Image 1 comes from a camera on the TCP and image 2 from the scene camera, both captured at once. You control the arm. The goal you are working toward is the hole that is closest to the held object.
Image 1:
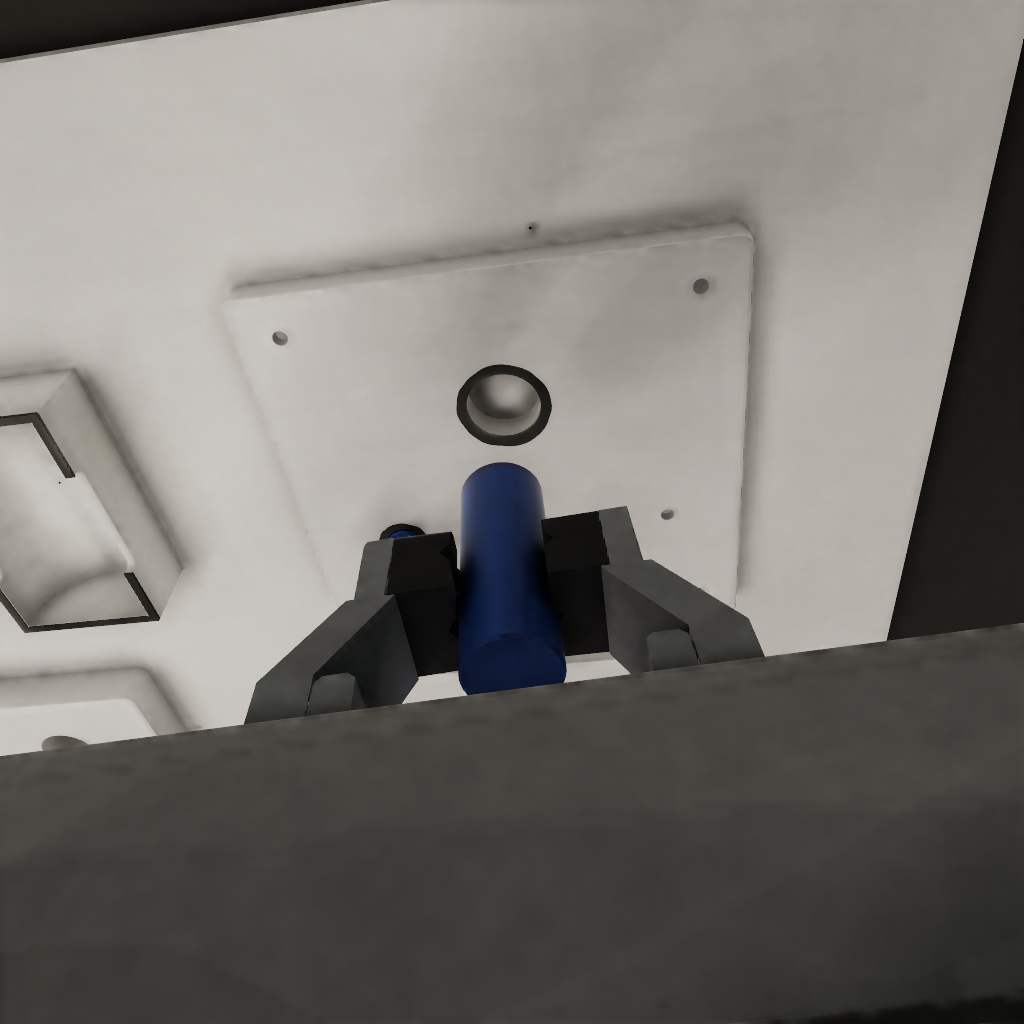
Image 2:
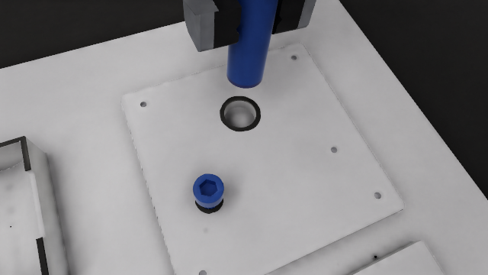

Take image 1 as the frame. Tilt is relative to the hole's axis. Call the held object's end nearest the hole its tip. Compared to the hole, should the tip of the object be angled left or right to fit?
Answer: Right.
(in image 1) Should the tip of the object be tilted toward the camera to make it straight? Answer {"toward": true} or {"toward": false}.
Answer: {"toward": true}
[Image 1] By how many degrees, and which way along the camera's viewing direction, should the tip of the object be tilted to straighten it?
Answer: 6° toward the camera
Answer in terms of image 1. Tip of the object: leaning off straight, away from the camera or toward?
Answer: Away
